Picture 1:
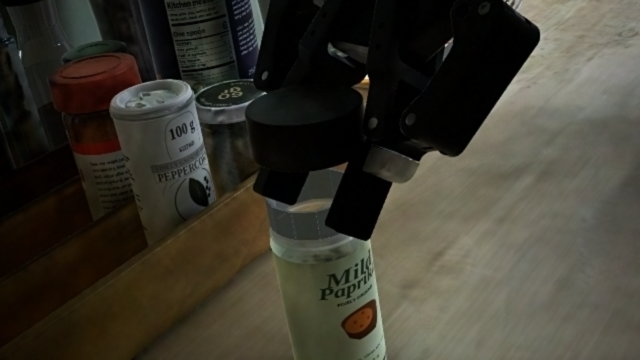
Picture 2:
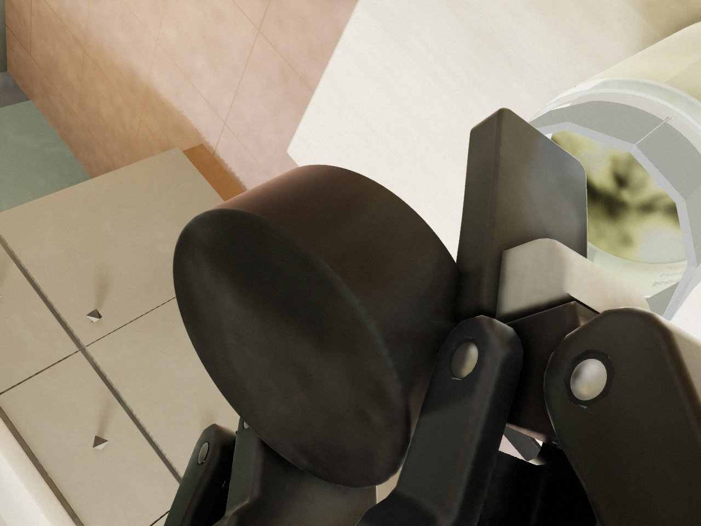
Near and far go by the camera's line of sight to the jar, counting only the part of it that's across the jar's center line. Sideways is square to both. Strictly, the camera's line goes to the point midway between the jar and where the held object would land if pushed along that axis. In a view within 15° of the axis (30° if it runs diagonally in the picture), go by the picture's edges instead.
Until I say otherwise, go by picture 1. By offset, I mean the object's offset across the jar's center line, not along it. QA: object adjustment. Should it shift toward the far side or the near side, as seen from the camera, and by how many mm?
Far side, 22.7 mm
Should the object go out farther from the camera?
Yes
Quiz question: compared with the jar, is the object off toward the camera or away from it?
Toward it
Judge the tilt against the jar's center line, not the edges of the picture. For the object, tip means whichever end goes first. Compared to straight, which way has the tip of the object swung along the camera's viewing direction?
Toward the camera
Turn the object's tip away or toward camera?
away
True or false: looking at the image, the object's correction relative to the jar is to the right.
False
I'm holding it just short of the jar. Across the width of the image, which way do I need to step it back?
To the left.
